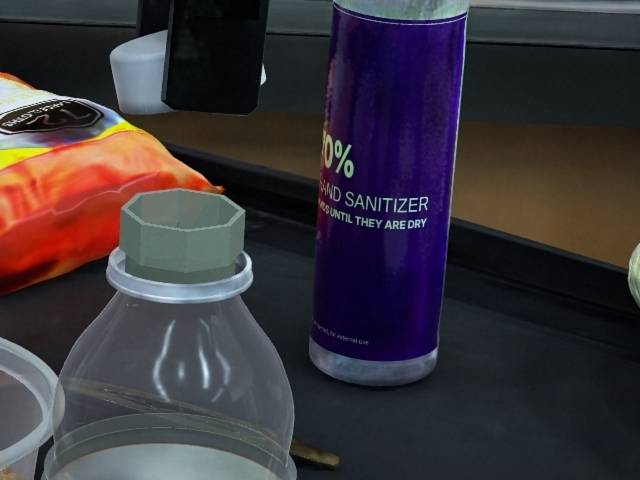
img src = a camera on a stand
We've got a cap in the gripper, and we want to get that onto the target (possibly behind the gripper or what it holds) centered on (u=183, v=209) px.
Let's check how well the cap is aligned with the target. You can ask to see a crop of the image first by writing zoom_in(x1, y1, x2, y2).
zoom_in(40, 0, 330, 290)
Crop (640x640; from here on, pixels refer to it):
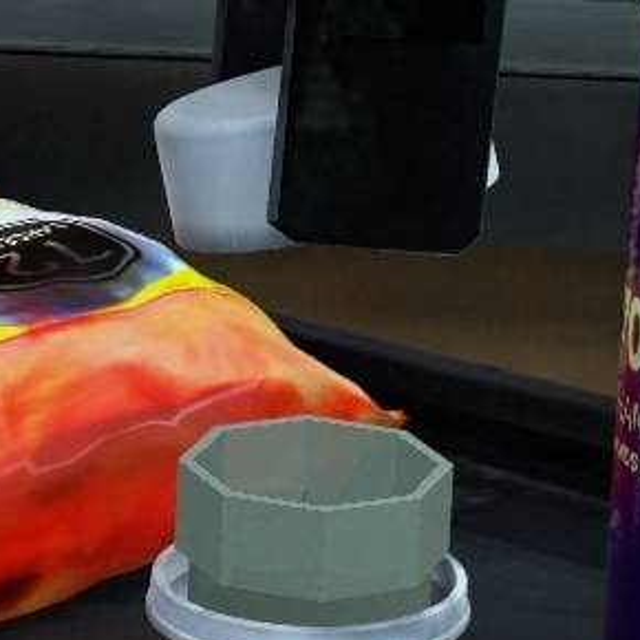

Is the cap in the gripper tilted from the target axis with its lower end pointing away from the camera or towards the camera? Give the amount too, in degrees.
Towards, 7 degrees

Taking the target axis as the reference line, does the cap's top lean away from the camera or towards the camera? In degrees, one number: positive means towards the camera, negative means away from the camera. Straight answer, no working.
-7

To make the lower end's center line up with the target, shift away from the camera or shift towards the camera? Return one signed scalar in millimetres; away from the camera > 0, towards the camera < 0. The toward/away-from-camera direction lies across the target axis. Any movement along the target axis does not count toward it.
-1.3

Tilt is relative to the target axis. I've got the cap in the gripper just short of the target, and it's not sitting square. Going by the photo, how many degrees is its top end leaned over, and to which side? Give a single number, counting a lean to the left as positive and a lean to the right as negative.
15°

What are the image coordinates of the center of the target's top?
(316,461)

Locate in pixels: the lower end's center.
(338,209)

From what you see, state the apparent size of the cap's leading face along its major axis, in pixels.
330 px

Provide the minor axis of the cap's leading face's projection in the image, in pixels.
59 px

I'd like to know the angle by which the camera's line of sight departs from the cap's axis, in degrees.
80 degrees

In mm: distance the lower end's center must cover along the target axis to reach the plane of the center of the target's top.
27.7 mm

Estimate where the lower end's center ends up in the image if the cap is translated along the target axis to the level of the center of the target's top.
(326,457)

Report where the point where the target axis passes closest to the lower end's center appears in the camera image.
(328,212)

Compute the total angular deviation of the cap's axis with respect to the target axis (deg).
16 degrees
